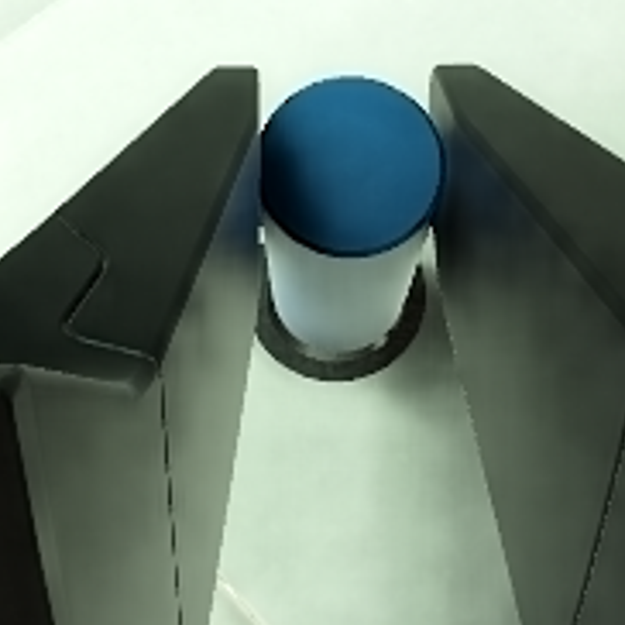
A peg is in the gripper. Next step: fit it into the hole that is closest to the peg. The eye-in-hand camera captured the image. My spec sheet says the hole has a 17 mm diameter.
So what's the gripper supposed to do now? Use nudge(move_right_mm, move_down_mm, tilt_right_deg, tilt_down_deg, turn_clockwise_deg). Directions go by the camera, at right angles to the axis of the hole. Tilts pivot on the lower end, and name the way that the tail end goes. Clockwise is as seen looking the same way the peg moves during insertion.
nudge(-0.3, -0.2, 1, -1, 0)
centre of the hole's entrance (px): (335, 293)
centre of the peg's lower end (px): (338, 288)
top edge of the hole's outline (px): (334, 225)
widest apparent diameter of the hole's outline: 140 px
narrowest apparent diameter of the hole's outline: 135 px
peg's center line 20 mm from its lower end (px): (342, 248)

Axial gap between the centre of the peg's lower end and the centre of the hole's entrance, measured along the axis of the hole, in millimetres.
Can't tell exactly when looking along the axis: roughly 0 to 13 mm. A look from the side would help.
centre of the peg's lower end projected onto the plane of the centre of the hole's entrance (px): (337, 294)
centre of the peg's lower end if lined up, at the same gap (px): (336, 287)
